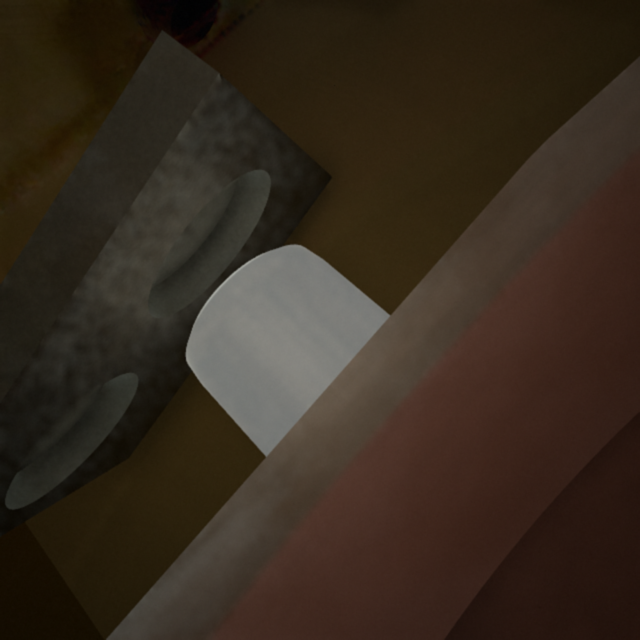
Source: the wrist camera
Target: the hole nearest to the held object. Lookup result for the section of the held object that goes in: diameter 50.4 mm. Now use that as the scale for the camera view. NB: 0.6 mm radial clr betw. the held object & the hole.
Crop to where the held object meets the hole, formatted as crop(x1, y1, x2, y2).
crop(60, 150, 380, 470)
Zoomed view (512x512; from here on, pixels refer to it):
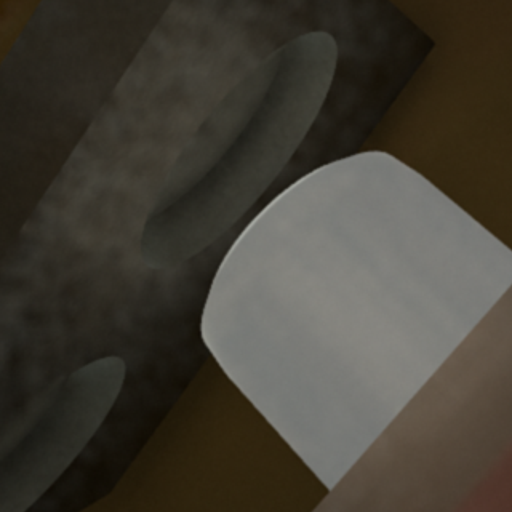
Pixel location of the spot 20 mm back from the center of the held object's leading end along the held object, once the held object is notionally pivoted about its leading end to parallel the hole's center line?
(379, 311)
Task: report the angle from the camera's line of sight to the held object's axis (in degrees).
67
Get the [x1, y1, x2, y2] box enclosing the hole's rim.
[141, 31, 336, 269]
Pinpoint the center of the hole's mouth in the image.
(244, 154)
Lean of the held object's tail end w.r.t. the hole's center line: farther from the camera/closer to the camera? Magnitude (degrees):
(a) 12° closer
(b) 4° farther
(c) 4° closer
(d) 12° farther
a
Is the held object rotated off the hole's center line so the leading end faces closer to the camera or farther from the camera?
Farther
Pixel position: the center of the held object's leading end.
(295, 244)
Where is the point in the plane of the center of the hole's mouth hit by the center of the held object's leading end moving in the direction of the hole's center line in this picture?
(232, 194)
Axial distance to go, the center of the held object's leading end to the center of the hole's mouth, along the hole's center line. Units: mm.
15.3 mm
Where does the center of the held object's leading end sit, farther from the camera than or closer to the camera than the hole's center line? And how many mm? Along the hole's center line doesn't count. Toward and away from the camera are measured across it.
9.8 mm farther
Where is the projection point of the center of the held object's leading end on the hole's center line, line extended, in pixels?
(311, 206)
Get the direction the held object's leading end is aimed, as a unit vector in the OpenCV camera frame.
[-0.70, -0.65, 0.30]
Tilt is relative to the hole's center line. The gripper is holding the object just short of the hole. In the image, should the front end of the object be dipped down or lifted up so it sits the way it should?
down
